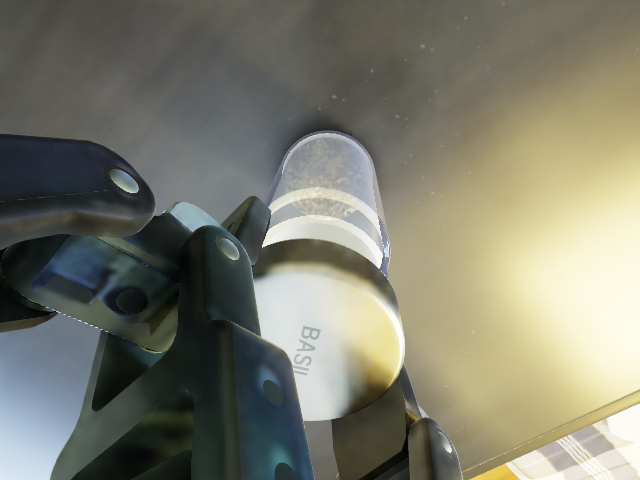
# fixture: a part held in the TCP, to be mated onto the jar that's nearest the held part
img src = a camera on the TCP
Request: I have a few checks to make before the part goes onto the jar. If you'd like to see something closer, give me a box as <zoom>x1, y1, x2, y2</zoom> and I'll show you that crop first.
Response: <zoom>120, 90, 460, 430</zoom>
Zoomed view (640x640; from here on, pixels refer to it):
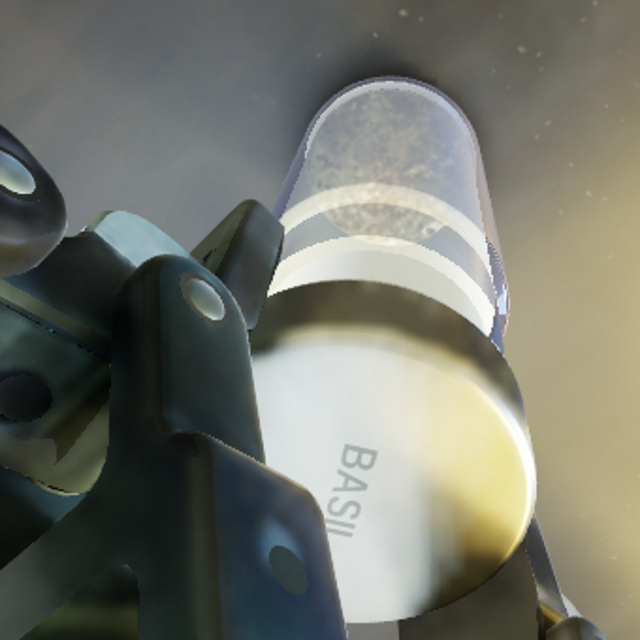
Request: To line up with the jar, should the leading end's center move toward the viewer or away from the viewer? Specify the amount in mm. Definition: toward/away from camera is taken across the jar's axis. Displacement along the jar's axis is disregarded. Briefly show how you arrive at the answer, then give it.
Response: Leading end at (355, 425), jar at (374, 316)
Gap along the axis ≈ 25.6 mm
Pushed straight on, it lands at (367, 326)
Its miss has a component of 11.2 px away from the viewer
Scale that way ≈ 5.29 px/mm
Offset = 11.2 / 5.29 = 2.1 mm
Final answer: toward, 2.1 mm
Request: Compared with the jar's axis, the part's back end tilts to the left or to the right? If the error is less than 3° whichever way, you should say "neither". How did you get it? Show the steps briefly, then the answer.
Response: Leading end at (355, 425)
10 mm back along its center line: (349, 476)
If it were straight, that would be at (349, 476)
The difference has a component of 0.3 px to the left
At about 8.15 px/mm, that's 0.3 / 8.15 = 0.0 mm
Its back end leans asin(0.0 / 10) = 0° that way
Final answer: neither
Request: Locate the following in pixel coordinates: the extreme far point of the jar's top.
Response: (362, 420)
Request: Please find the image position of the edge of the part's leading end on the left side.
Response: (190, 406)
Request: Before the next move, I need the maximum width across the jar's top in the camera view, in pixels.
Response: 260 px
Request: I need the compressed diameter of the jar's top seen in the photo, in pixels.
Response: 224 px
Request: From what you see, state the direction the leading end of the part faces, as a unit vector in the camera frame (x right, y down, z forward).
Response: [0.05, -0.46, 0.89]
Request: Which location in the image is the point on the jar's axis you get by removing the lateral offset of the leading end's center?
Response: (363, 413)
